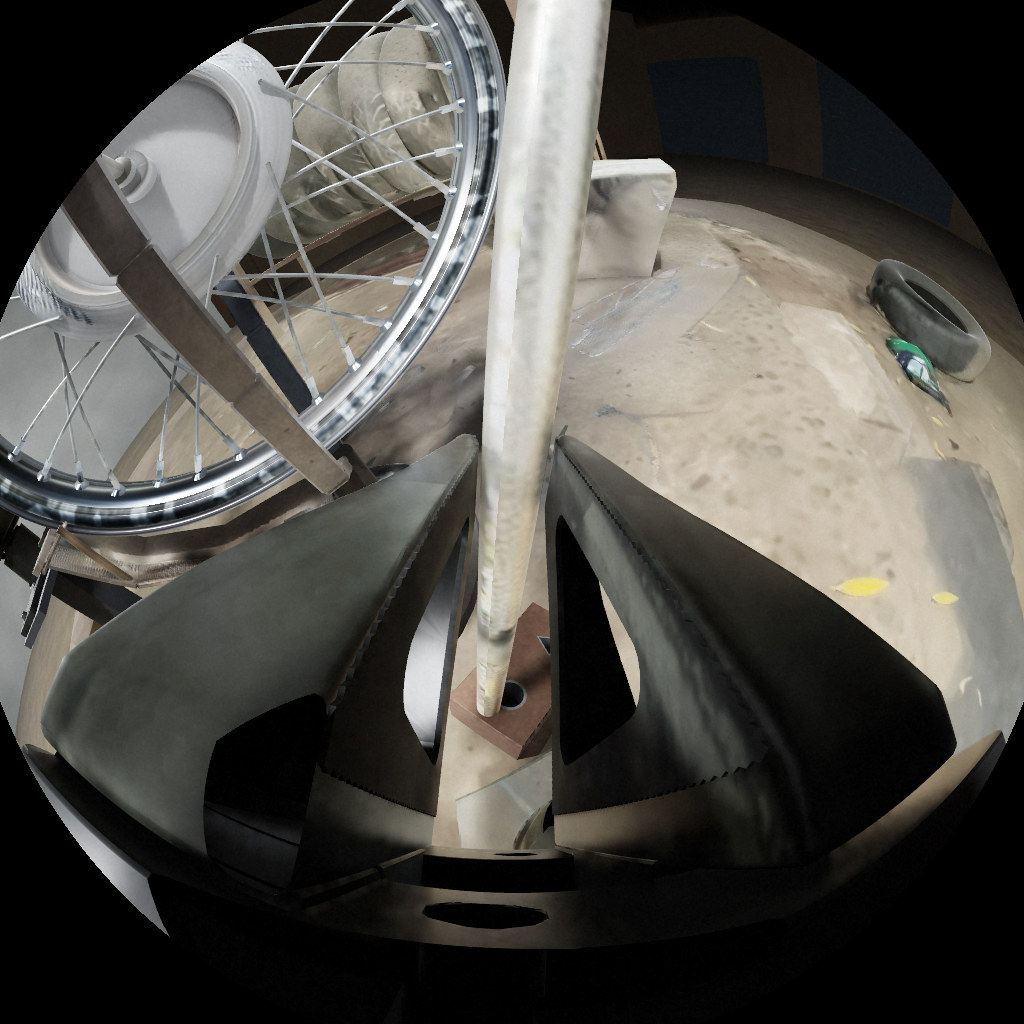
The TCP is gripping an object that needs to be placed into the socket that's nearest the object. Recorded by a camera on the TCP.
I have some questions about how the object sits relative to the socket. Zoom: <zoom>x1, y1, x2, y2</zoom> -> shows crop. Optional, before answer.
<zoom>430, 660, 540, 770</zoom>
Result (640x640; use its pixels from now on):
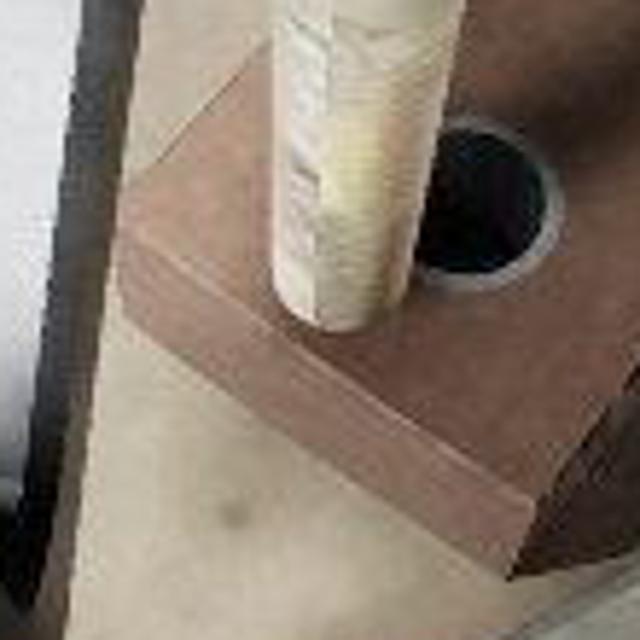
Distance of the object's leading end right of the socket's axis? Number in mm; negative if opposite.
-11
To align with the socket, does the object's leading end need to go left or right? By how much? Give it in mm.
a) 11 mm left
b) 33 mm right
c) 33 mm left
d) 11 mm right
d
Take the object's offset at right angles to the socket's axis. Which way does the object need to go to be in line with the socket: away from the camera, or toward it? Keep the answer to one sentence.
It needs to go away from the camera.
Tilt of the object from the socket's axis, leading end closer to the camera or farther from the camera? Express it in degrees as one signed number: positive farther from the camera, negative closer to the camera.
4.9
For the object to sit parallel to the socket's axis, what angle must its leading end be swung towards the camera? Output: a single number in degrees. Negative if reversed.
4.9
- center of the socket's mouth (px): [464, 201]
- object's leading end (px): [340, 267]
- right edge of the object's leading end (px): [409, 278]
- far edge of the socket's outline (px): [474, 130]
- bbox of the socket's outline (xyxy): [383, 130, 544, 274]
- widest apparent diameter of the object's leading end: 137 px
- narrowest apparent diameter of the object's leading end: 124 px
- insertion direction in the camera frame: [-0.08, 0.77, 0.63]
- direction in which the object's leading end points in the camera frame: [-0.09, 0.71, 0.70]
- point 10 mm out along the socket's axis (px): [472, 163]
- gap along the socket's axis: 1 mm
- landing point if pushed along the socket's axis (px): [340, 270]
